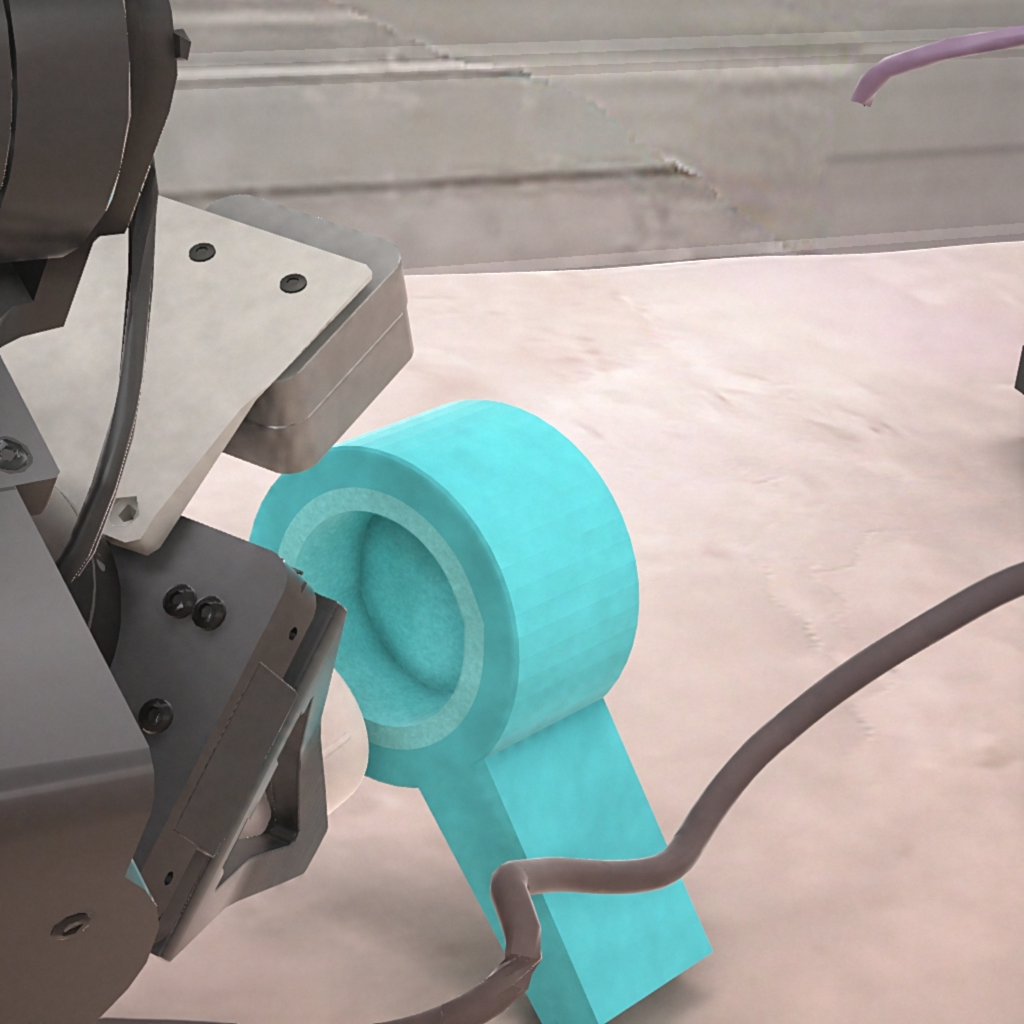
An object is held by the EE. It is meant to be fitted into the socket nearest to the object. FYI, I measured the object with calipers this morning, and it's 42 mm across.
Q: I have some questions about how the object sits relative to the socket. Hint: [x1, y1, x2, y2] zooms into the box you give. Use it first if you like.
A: [30, 430, 620, 1020]
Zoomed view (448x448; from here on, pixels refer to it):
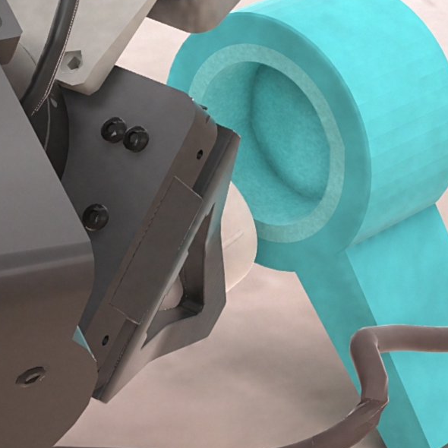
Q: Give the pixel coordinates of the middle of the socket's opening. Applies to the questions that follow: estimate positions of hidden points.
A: (262, 143)
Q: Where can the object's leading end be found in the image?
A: (195, 217)
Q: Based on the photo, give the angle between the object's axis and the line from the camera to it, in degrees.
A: 48°
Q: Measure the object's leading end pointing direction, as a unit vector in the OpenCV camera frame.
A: [0.53, -0.41, 0.74]
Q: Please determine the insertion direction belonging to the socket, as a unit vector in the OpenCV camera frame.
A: [0.61, -0.26, 0.75]
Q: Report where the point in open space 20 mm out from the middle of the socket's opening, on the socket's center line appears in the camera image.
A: (212, 165)
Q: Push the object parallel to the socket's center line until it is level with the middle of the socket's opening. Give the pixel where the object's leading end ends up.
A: (218, 207)
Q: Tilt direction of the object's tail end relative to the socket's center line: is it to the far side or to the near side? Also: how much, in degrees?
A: 0°
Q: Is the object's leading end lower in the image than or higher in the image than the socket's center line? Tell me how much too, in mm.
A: Lower, 10.6 mm
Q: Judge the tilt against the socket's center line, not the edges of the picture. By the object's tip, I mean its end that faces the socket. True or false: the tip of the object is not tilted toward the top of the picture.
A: False
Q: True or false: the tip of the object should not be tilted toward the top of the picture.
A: True
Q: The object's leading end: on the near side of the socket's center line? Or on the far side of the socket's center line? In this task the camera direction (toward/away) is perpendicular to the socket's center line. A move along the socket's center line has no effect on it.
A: Far side
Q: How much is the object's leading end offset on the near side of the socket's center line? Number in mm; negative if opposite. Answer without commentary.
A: -25.3
